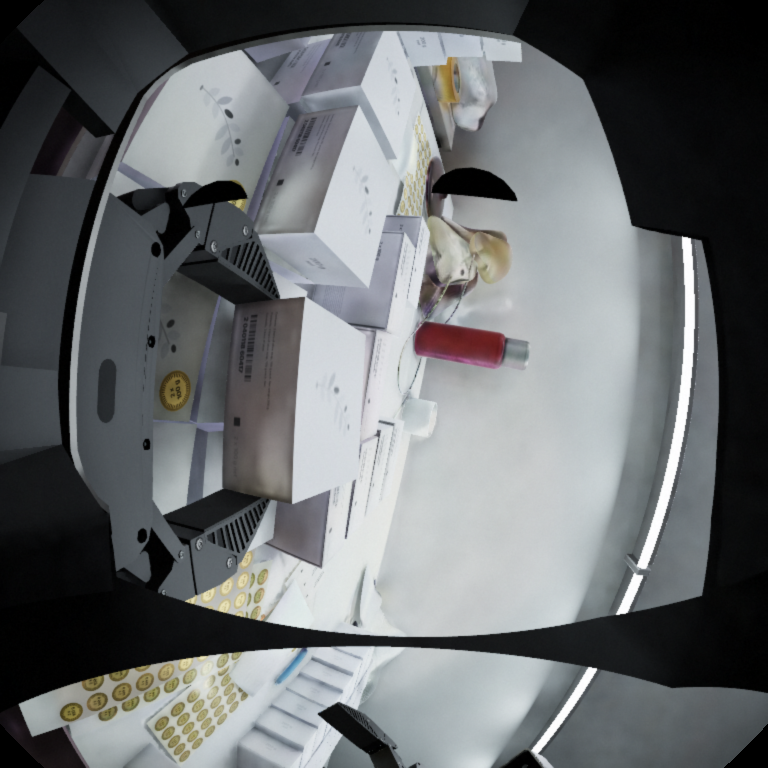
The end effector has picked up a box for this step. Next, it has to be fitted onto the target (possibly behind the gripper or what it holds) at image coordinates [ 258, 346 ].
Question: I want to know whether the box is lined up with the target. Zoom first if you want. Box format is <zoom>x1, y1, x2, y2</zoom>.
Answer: <zoom>10, 180, 430, 600</zoom>
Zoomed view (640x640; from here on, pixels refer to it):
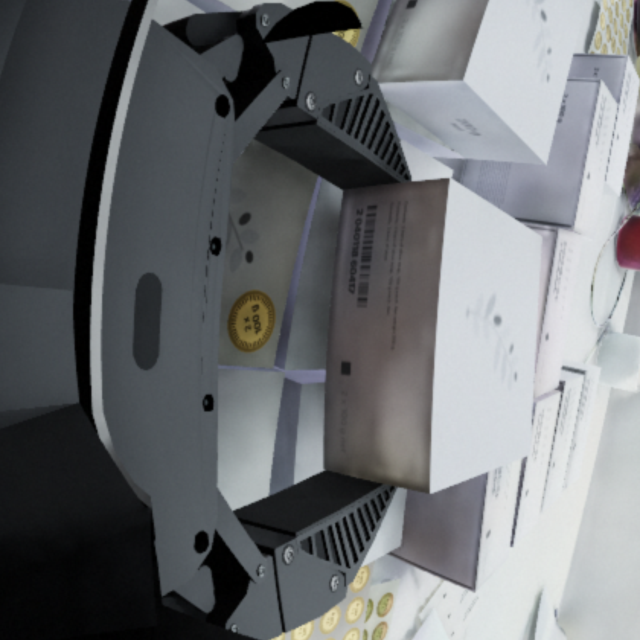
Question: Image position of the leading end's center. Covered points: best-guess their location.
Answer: (397, 335)
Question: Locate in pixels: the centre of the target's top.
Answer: (378, 253)
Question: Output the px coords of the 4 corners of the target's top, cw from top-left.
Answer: (342, 102), (454, 169), (412, 368), (283, 371)
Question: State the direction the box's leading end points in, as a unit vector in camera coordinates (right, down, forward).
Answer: [-0.95, -0.02, 0.30]
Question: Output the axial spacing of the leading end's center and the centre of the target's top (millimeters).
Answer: 15.7 mm
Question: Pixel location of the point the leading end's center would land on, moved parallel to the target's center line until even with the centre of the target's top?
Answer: (369, 328)
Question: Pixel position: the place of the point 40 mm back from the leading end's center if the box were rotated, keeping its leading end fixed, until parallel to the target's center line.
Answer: (478, 356)
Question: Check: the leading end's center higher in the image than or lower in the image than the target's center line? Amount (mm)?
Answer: Lower, 32.6 mm
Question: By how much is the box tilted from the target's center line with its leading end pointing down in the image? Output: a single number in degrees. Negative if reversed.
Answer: +9
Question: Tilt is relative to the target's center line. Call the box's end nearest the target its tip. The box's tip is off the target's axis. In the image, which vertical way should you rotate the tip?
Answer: Up
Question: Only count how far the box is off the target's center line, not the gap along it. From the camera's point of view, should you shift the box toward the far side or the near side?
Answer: The near side
